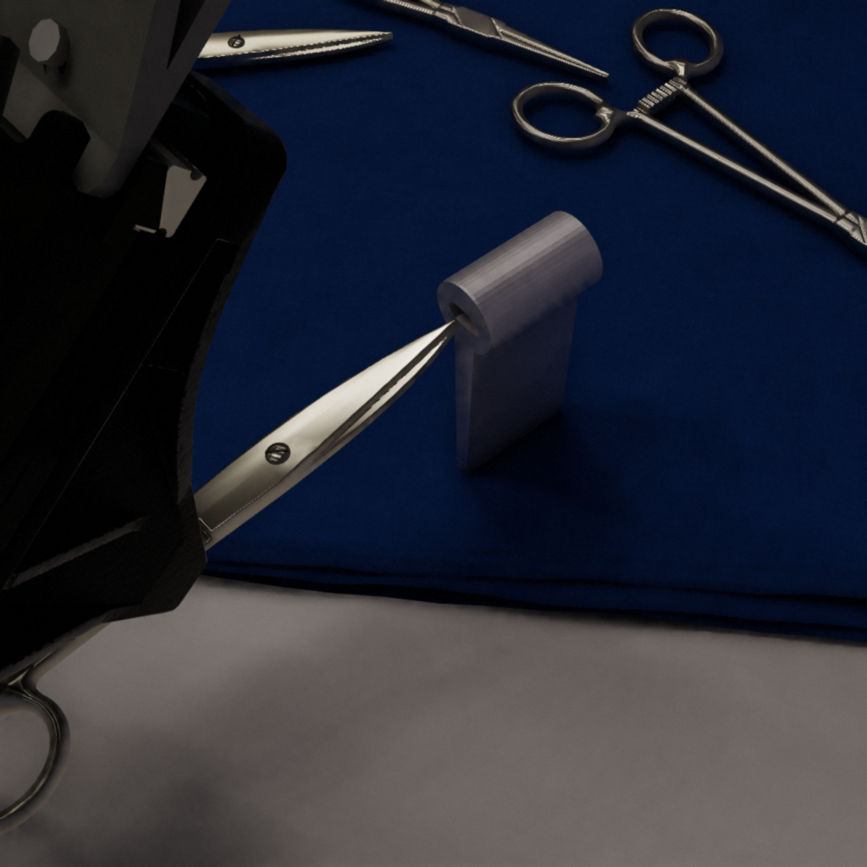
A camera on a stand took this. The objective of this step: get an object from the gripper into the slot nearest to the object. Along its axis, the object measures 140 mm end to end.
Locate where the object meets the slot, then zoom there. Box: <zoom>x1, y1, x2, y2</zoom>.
<zoom>330, 250, 500, 420</zoom>
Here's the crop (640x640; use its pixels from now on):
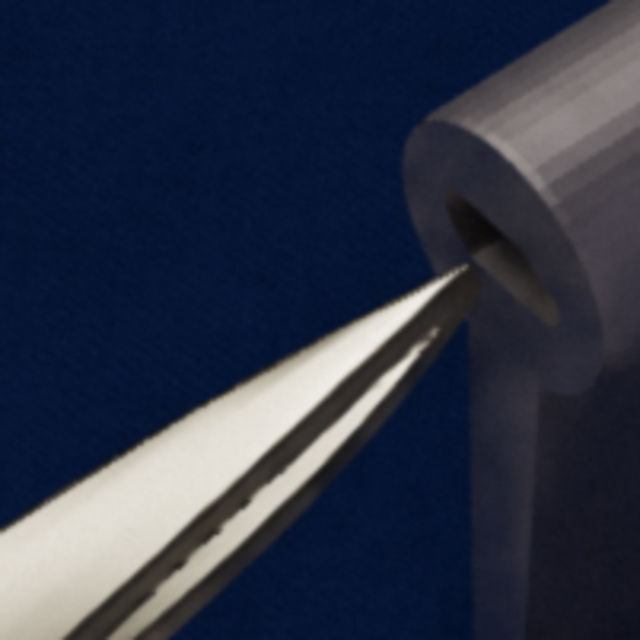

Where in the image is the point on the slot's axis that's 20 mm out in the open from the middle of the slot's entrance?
(218, 439)

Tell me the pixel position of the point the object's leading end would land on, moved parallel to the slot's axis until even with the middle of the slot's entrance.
(502, 259)

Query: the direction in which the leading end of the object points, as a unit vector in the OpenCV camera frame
[0.76, -0.60, 0.25]

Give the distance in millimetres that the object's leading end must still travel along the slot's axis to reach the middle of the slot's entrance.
2 mm

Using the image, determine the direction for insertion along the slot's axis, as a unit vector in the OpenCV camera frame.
[0.77, -0.52, 0.37]

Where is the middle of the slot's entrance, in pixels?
(501, 258)

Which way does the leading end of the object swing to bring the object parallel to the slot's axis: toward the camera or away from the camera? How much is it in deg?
away, 7°

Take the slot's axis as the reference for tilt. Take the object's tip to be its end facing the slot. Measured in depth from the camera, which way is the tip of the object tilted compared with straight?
Toward the camera

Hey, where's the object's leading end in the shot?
(478, 274)

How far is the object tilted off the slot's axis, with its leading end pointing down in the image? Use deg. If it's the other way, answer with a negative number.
-5
